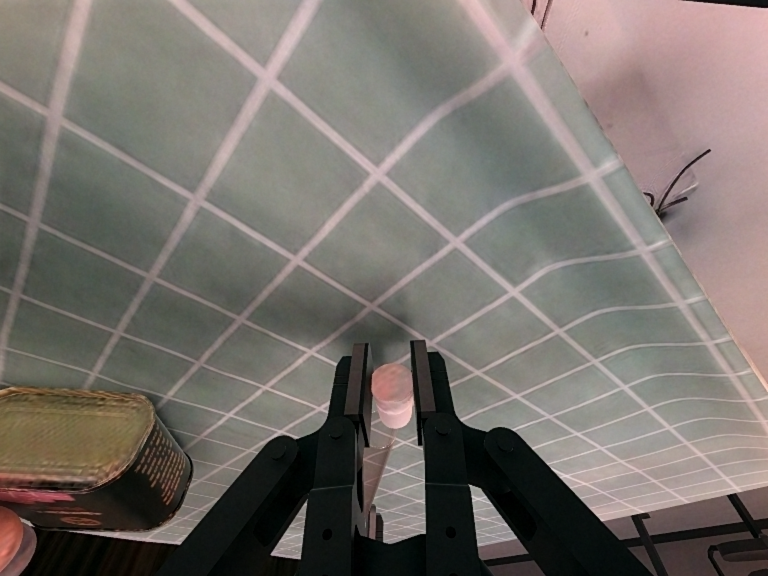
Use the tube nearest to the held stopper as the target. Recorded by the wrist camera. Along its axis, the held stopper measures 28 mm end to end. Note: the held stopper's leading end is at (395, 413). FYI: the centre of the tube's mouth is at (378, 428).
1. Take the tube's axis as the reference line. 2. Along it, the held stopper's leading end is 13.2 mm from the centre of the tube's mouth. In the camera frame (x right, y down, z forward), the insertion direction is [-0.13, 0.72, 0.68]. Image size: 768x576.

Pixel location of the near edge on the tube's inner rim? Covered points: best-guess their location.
(373, 445)
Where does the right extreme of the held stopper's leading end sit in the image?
(411, 417)
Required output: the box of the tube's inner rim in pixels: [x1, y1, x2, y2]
[361, 411, 395, 446]
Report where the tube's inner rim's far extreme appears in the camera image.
(383, 412)
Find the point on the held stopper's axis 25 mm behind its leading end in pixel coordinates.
(392, 384)
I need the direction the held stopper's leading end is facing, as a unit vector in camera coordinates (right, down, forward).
[0.08, 0.76, 0.65]
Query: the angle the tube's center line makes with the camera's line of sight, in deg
24°
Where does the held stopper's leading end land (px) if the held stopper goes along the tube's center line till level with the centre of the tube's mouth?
(391, 425)
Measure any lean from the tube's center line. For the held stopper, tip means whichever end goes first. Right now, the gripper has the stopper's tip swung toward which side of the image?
Right
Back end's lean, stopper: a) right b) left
b
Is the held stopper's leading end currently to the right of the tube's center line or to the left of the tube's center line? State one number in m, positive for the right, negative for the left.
0.0060
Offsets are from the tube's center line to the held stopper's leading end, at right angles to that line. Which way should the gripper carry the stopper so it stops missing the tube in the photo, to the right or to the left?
It should carry it to the left.
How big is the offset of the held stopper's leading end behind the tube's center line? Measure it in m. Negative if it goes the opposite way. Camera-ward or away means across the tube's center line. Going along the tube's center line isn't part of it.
0.0039
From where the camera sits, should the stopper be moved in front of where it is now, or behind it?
in front
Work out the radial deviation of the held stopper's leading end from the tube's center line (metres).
0.0071 m
